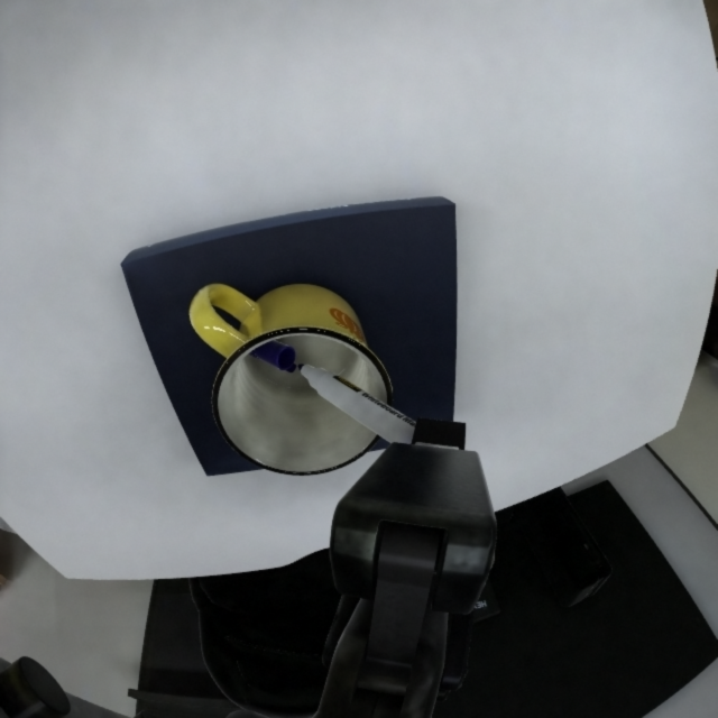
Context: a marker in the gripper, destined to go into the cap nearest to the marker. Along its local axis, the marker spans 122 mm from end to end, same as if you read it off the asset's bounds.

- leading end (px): (298, 365)
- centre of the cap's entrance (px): (286, 358)
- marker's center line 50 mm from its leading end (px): (352, 400)
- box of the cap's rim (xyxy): [278, 348, 294, 368]
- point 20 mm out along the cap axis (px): (308, 368)
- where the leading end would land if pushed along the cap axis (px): (290, 361)
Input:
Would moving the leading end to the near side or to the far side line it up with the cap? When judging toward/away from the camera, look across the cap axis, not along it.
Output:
near side
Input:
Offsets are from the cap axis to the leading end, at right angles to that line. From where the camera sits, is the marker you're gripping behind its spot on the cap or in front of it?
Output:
Behind
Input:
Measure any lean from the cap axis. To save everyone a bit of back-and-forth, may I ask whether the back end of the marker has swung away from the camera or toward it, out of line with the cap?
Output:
Toward
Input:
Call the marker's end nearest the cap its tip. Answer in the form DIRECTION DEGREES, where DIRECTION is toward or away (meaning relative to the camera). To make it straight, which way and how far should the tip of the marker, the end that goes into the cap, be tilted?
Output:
toward 6
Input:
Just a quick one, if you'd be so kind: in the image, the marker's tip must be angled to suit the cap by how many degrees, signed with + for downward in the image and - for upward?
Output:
+6°
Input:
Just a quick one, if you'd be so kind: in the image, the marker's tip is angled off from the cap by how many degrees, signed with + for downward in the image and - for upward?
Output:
-6°
